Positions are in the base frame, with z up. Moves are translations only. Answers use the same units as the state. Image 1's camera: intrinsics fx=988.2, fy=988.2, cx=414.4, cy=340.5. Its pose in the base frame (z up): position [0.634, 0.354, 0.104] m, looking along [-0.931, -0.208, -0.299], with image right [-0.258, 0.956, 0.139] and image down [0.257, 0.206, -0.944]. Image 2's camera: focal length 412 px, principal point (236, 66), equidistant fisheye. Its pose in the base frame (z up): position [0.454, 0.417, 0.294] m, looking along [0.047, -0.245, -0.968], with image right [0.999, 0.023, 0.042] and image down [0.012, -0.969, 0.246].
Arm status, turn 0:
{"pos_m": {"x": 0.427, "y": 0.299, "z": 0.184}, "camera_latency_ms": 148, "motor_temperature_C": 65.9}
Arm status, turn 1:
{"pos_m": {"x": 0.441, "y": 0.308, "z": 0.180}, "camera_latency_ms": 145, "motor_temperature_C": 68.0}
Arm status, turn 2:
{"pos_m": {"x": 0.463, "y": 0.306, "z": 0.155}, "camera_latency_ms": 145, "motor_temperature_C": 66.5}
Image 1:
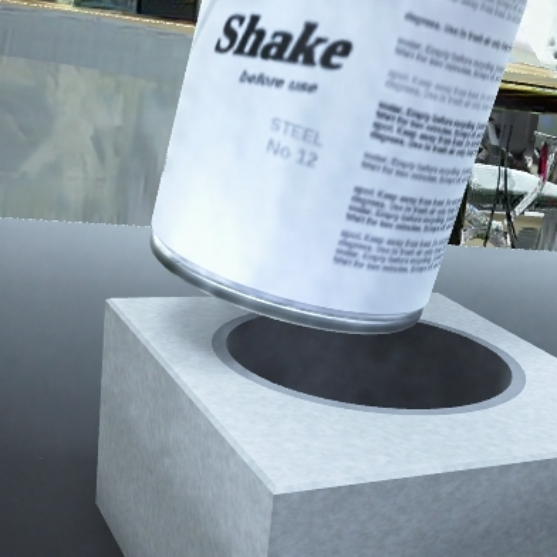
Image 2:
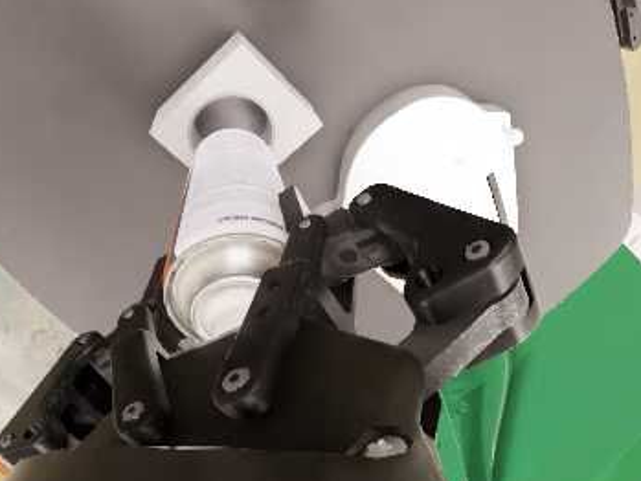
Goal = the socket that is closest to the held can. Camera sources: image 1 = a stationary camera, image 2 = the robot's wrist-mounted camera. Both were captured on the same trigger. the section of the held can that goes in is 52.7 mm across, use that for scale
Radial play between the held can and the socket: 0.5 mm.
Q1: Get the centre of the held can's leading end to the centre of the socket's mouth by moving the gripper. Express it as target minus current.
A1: {"x": -0.001, "y": 0.018, "z": -0.011}

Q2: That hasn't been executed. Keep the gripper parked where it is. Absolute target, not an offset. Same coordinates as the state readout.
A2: {"x": 0.463, "y": 0.306, "z": 0.155}

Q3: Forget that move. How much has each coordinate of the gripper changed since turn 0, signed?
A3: {"x": 0.036, "y": 0.007, "z": -0.029}
